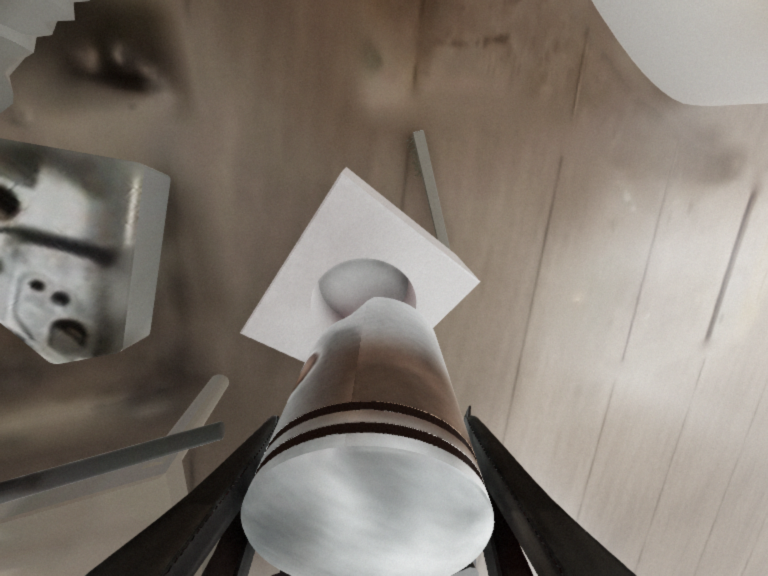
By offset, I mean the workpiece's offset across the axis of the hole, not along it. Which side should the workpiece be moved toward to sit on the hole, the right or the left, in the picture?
left
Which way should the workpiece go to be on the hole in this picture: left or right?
left
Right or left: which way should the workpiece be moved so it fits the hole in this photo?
left
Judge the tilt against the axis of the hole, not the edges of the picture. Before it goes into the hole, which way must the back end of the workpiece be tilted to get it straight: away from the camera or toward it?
The back end must be tilted 6° away from the camera.
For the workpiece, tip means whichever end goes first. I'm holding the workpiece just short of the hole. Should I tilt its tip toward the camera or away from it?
Toward the camera.
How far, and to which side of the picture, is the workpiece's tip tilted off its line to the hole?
5° to the right
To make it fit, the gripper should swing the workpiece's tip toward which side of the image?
Left
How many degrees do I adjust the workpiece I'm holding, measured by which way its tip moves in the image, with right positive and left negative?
-5°
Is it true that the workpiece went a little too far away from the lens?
Yes
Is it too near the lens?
No
